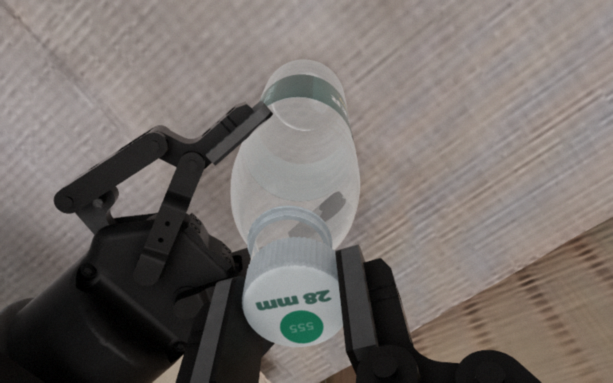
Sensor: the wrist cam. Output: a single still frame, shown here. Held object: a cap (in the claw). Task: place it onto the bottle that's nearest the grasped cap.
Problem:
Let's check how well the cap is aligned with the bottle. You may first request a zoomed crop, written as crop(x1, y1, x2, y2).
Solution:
crop(200, 150, 380, 330)
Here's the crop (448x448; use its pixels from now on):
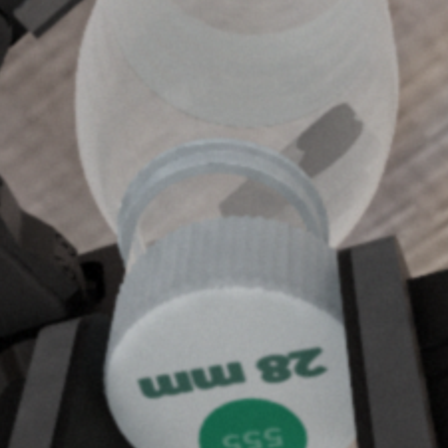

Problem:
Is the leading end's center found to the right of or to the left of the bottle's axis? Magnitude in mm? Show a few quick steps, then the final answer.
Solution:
Leading end at [242, 321], bottle at [216, 299]
Gap along the axis ≈ 15.4 mm
Pushed straight on, it lands at [247, 250]
Its miss has a component of 26.4 px to the right
Scale that way ≈ 7.36 px/mm
Offset = 26.4 / 7.36 = 3.6 mm
Answer: 3.6 mm right

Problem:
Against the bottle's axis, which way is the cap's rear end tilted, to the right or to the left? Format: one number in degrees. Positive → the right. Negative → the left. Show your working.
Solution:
Leading end at [242, 321]
10 mm back along its center line: [238, 375]
If it were straight, that would be at [238, 375]
The difference has a component of 0.8 px to the right
At about 8.78 px/mm, that's 0.8 / 8.78 = 0.1 mm
Its rear end leans asin(0.1 / 10) = 1° that way, so its leading end points to the left
Answer: 1

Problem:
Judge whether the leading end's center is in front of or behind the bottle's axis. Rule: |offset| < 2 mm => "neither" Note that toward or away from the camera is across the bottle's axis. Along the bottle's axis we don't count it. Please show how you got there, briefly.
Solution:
Leading end at [242, 321], bottle at [216, 299]
Gap along the axis ≈ 15.4 mm
Pushed straight on, it lands at [247, 250]
Its miss has a component of 51.9 px toward the viewer
Scale that way ≈ 6.06 px/mm
Offset = 51.9 / 6.06 = 8.6 mm
Answer: In front

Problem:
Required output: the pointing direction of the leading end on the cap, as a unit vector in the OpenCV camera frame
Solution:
[0.02, -0.44, 0.90]
